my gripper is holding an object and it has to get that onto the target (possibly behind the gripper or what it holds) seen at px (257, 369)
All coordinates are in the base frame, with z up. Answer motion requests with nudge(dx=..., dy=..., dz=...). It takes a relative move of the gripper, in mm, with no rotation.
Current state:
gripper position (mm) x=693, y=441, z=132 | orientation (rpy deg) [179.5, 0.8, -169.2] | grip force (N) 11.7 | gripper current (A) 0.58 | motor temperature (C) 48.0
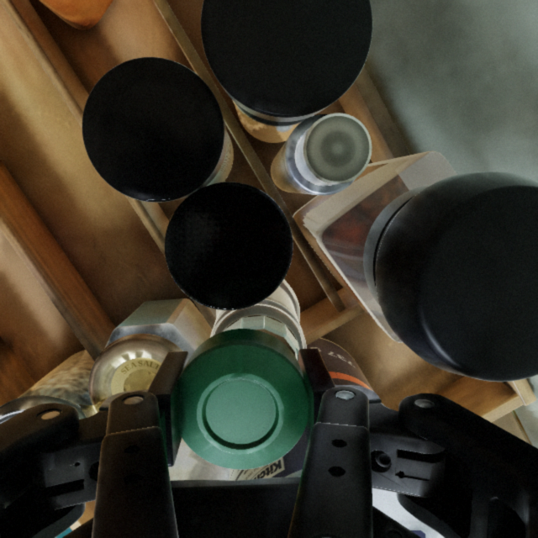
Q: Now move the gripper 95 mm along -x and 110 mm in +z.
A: nudge(dx=-95, dy=0, dz=110)
